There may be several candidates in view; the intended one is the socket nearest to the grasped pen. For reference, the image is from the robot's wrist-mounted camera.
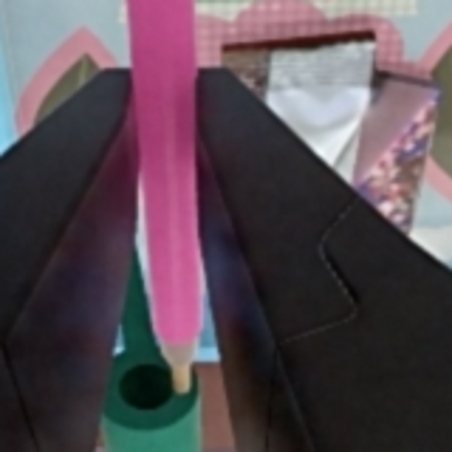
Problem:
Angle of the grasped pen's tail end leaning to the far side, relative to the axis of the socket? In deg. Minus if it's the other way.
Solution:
-0.5

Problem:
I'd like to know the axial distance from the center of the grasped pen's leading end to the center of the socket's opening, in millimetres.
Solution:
1

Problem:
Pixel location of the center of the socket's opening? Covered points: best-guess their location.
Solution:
(146, 386)

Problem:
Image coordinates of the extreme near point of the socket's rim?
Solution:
(148, 410)

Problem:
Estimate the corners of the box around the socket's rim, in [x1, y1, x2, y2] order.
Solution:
[118, 363, 174, 410]

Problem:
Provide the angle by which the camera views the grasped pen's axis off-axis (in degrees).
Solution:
30.0

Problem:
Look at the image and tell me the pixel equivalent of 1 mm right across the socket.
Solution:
6.1

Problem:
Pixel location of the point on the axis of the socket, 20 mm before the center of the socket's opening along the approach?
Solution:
(138, 320)

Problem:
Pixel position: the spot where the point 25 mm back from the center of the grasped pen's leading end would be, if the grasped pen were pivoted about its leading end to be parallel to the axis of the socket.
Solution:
(176, 300)

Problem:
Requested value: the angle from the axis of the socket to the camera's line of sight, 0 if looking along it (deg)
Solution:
30.7

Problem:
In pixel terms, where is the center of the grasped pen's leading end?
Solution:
(181, 386)

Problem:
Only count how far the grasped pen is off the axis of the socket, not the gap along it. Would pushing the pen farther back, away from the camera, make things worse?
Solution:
No

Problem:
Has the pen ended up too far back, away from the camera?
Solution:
No
